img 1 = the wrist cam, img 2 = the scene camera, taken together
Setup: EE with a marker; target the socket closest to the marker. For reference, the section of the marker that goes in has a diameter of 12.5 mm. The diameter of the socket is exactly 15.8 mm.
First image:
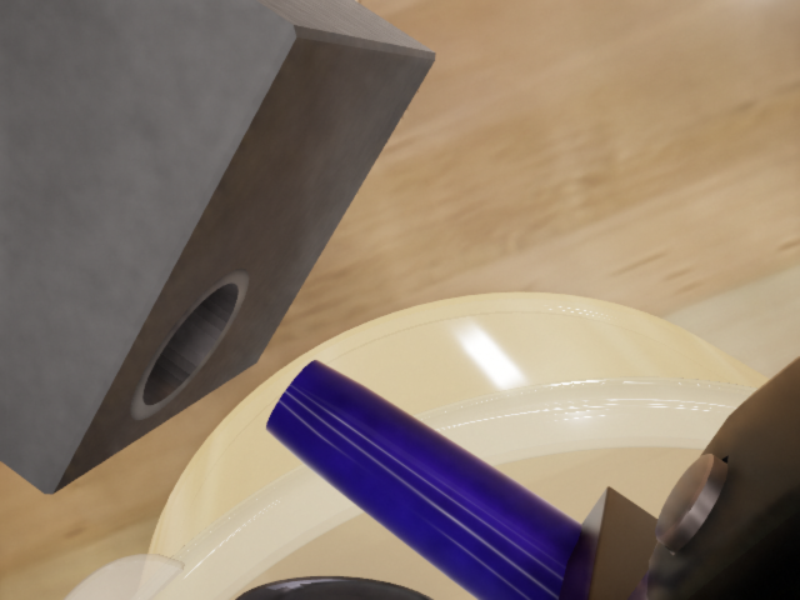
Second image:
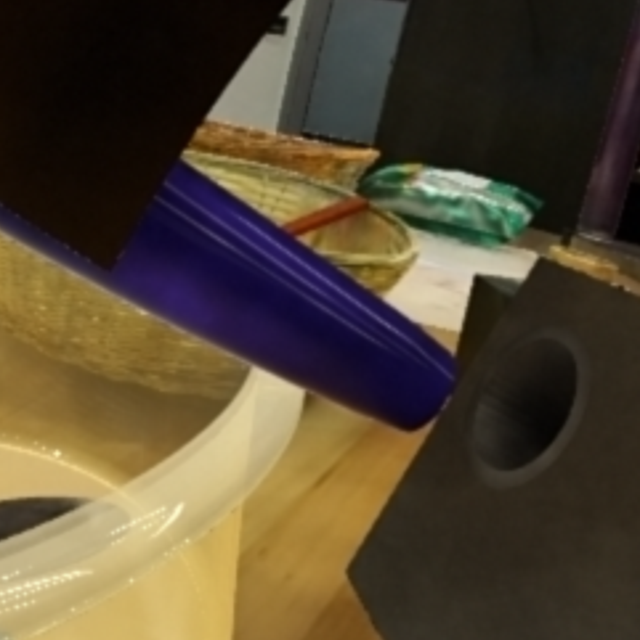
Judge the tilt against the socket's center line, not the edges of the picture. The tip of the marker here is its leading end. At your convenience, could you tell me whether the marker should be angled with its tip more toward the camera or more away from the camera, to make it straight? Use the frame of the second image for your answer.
Toward

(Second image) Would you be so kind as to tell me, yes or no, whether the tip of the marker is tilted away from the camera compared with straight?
Yes

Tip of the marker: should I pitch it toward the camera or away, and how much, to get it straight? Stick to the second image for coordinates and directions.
Toward, 2°

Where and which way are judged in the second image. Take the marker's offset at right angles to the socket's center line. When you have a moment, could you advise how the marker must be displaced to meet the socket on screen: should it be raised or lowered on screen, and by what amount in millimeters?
Raised, 4 mm

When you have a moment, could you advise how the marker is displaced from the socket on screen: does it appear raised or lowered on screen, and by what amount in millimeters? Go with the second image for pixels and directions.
Lowered, 4 mm

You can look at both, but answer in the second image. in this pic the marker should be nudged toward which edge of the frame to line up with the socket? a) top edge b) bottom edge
a

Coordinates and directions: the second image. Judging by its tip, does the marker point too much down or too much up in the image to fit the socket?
down
